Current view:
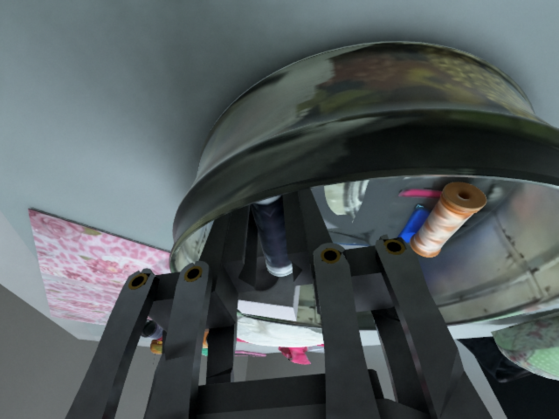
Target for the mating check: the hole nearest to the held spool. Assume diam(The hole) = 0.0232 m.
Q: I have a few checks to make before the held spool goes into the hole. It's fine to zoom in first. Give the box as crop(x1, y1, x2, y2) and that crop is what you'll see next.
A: crop(220, 190, 350, 320)
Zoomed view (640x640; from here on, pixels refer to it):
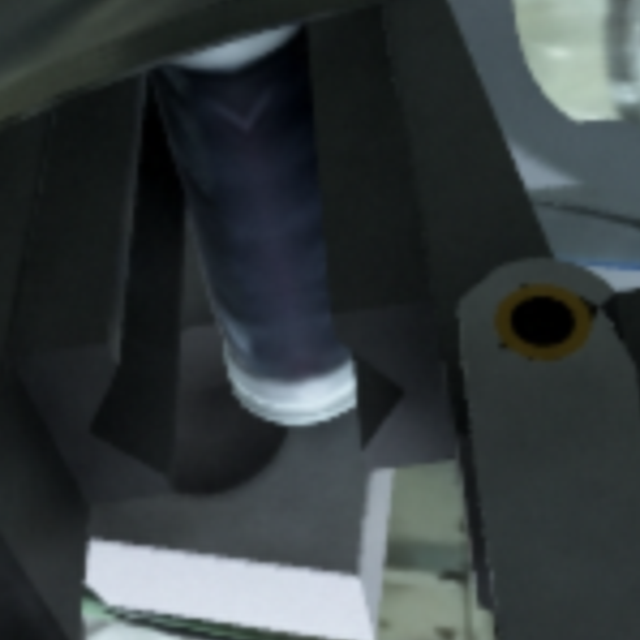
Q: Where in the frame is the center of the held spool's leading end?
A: x=306, y=363
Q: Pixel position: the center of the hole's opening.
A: x=205, y=406
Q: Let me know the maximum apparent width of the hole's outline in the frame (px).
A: 181
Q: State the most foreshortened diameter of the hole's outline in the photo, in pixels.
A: 164
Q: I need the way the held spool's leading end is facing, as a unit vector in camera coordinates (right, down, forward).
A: [0.17, 0.81, 0.57]
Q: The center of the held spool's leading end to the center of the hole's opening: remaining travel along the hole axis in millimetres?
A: 4.6 mm
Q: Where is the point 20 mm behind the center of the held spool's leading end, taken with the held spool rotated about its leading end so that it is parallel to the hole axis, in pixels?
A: x=289, y=293
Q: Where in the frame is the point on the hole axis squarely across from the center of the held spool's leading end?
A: x=199, y=393
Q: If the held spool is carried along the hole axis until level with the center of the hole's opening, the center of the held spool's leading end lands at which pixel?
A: x=309, y=377
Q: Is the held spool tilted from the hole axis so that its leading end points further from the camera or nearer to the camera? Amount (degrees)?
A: 18° nearer
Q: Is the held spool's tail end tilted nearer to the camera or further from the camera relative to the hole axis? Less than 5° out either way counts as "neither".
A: Further
